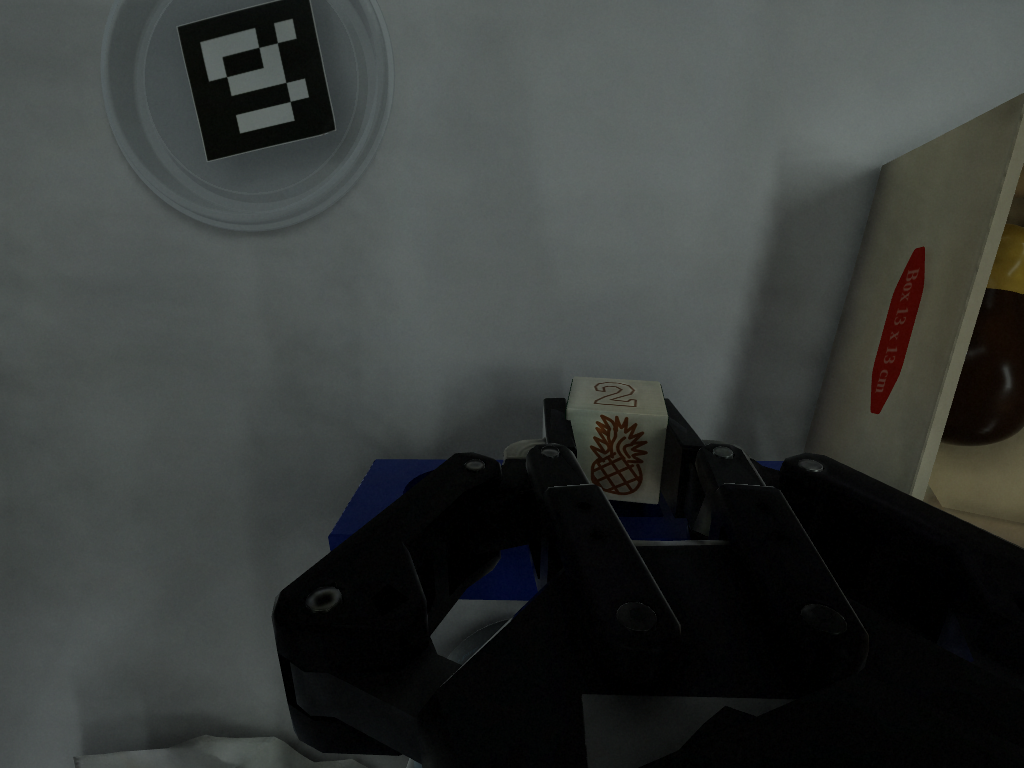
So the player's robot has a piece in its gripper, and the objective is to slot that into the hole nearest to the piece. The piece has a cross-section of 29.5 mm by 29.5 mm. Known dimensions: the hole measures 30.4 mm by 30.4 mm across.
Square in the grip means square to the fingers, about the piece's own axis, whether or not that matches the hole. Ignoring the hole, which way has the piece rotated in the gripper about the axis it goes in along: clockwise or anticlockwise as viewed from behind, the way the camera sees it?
clockwise
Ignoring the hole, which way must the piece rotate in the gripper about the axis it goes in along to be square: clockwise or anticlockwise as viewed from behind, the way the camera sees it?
anticlockwise
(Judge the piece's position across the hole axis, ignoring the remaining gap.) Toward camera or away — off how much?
2.5 mm toward the camera.
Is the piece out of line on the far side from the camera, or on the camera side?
On the camera side, 2.5 mm.
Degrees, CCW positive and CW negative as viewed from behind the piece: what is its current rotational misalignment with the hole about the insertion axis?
-8°
